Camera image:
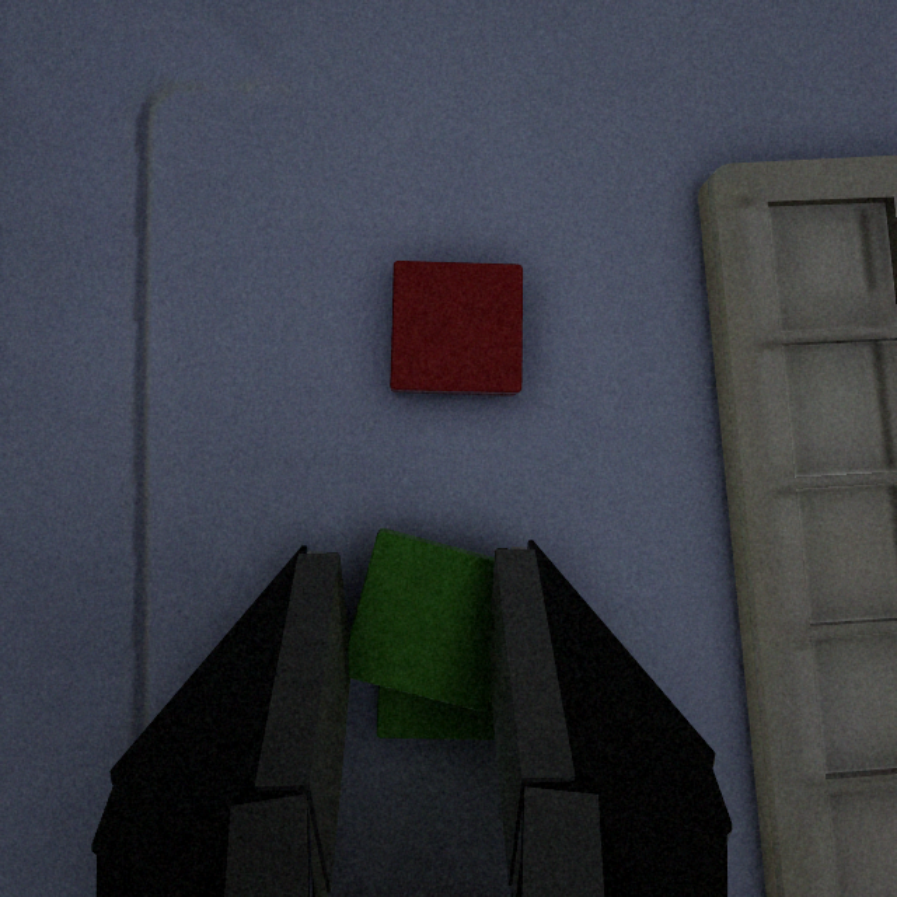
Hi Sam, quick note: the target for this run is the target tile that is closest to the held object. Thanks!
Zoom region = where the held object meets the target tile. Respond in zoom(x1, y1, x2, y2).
zoom(180, 420, 630, 870)
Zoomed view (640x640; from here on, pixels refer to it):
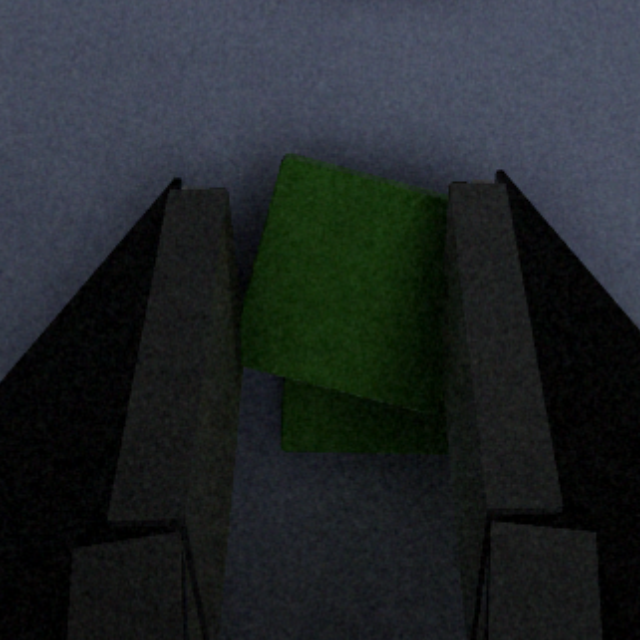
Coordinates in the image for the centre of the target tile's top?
[380, 355]
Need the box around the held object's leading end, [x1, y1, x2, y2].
[228, 150, 496, 404]
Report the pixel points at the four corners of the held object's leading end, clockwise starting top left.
[284, 150], [496, 206], [435, 404], [228, 352]
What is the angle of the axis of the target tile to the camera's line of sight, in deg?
13.3°
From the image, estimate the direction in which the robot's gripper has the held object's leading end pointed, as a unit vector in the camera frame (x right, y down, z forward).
[-0.02, -0.15, 0.99]
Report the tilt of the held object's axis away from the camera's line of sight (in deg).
21.7°
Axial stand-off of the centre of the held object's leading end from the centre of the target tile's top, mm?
Hard to tell from nearly end-on: probably 8 to 24 mm. A side view would help.
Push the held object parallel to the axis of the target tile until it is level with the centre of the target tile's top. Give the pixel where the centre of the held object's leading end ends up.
[358, 260]
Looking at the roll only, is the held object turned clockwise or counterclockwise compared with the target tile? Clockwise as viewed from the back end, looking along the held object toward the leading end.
Clockwise
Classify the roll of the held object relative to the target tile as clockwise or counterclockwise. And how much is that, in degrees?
Clockwise, 13.4°
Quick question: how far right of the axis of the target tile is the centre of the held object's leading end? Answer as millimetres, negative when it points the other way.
-3.0
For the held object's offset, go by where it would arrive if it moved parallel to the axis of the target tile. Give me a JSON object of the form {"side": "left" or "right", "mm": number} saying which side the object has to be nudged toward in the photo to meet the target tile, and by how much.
{"side": "right", "mm": 3.0}
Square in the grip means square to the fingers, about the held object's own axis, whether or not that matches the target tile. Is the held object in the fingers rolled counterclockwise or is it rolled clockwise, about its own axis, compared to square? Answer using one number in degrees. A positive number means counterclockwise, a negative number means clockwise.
-16.3
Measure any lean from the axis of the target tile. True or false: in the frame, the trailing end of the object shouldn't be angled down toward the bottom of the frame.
True
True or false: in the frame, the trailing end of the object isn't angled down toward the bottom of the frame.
False
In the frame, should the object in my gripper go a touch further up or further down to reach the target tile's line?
down
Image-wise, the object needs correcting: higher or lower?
Lower
